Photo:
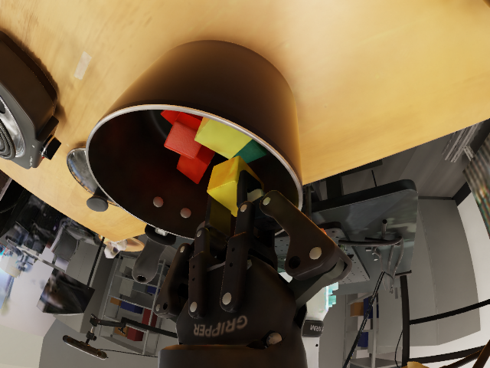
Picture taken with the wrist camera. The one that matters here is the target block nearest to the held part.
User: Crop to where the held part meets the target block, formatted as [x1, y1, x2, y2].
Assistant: [180, 120, 300, 240]
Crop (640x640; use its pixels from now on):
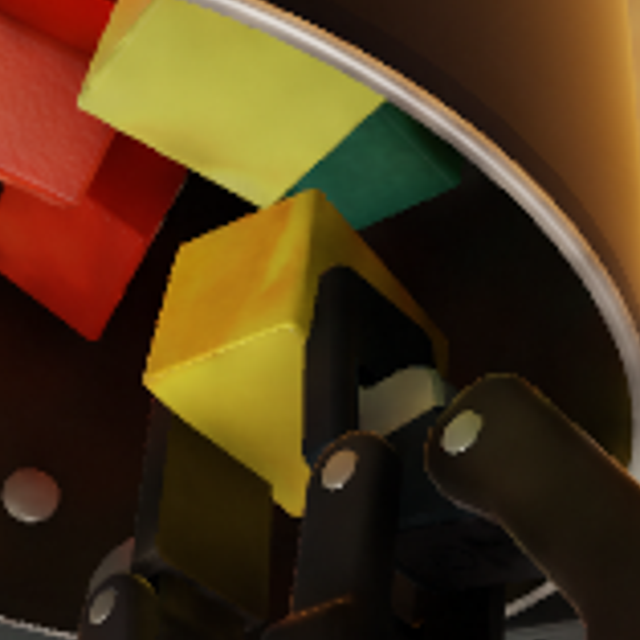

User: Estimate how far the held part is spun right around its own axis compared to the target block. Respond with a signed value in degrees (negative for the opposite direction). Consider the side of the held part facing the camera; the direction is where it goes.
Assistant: 5

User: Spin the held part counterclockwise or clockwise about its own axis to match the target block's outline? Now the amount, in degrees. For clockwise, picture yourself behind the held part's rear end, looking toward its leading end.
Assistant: counterclockwise, 5 degrees

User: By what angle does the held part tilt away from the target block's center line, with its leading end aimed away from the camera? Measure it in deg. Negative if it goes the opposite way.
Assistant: 6

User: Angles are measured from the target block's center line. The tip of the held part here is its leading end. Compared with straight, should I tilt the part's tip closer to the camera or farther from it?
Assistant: Closer to the camera.

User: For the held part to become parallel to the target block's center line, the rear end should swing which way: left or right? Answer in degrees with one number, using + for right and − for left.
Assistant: -1

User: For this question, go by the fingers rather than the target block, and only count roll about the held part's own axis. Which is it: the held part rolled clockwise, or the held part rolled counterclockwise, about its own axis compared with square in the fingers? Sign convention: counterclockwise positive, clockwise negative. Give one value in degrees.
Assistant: -7

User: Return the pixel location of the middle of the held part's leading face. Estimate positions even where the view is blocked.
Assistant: (316,293)

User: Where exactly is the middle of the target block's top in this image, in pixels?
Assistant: (340,165)

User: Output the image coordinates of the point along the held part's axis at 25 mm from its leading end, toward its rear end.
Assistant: (297,412)

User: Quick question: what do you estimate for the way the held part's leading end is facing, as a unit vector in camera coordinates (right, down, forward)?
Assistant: [0.10, -0.74, 0.66]

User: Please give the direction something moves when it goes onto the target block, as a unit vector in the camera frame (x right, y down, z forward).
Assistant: [0.13, -0.80, 0.58]

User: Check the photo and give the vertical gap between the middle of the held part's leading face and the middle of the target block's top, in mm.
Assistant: 27 mm

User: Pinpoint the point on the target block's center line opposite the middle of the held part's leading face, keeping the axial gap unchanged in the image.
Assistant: (319,284)

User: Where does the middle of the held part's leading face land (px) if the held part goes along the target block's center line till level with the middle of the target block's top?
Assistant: (338,175)
